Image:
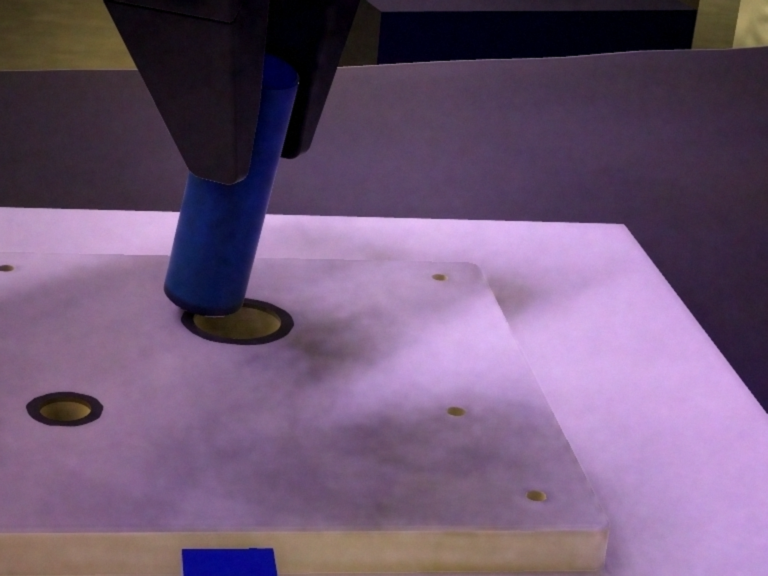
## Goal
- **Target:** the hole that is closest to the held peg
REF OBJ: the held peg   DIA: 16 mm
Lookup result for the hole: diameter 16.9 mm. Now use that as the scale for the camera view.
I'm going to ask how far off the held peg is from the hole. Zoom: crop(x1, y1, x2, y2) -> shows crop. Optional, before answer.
crop(40, 110, 310, 380)
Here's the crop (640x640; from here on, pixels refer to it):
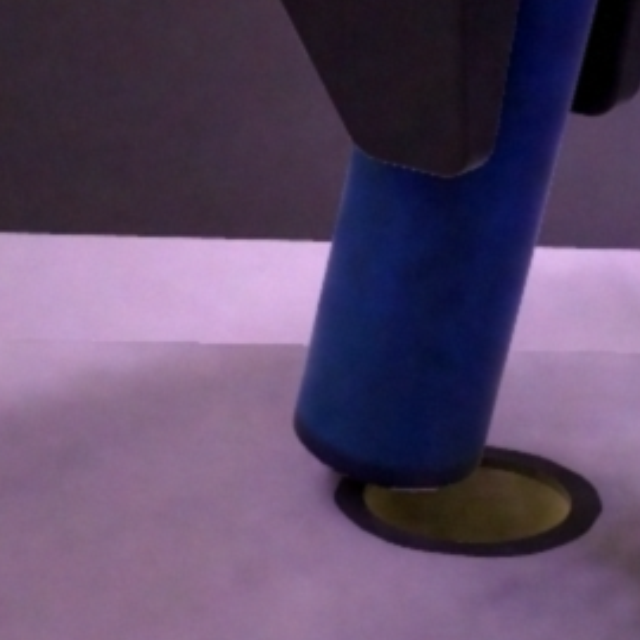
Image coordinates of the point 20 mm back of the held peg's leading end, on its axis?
(436, 233)
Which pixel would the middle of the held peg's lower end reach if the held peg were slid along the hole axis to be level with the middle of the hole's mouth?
(385, 473)
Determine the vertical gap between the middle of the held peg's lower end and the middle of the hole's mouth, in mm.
2.9 mm
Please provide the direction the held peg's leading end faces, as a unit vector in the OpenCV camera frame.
[-0.25, 0.84, 0.48]
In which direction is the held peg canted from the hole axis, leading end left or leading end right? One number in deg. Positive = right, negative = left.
-9
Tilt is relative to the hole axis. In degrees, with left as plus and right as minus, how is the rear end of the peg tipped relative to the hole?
-9°
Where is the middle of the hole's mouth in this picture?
(468, 498)
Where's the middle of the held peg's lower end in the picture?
(386, 440)
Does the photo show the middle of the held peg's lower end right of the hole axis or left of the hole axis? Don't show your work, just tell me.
left
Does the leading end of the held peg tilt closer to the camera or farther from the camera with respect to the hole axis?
farther
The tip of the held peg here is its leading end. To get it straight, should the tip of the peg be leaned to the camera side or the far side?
Lean it 7° to the camera side.
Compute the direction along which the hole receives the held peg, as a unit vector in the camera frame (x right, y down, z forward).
[-0.08, 0.92, 0.39]
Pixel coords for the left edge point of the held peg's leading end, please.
(291, 422)
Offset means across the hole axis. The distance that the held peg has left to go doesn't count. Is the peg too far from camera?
Yes
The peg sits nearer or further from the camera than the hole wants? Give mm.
Further, 4.3 mm.
